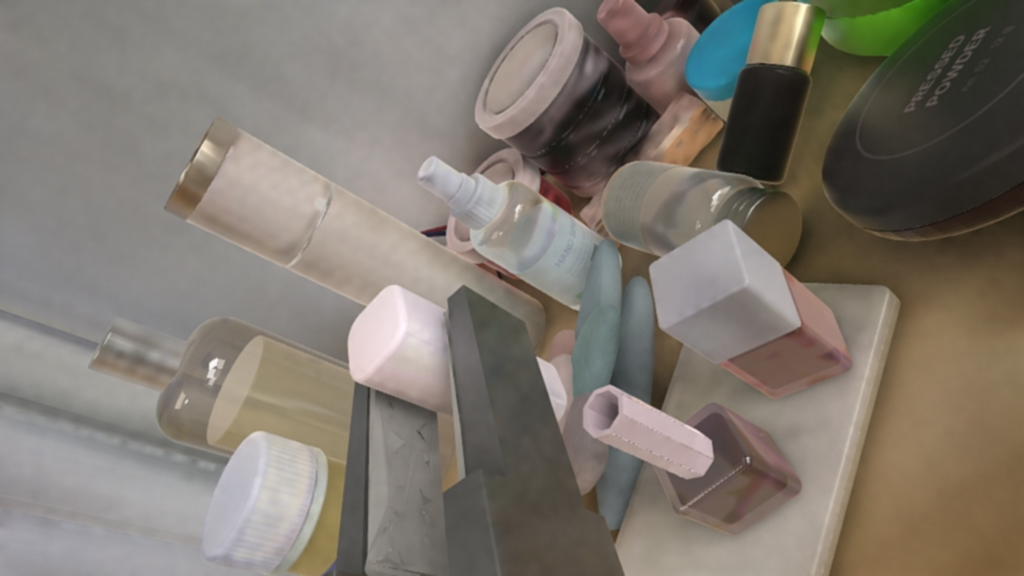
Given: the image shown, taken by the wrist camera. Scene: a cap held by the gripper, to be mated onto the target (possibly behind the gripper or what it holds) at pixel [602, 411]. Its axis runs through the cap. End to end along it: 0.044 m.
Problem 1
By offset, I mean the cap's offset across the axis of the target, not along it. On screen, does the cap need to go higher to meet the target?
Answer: Yes
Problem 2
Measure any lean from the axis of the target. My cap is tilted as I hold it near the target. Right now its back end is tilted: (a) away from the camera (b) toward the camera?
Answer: b
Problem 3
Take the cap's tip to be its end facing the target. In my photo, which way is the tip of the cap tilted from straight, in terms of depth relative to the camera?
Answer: Away from the camera
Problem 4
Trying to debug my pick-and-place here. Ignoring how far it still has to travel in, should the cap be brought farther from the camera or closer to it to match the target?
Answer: Farther
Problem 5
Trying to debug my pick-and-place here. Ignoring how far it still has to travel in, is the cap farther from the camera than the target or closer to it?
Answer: Closer
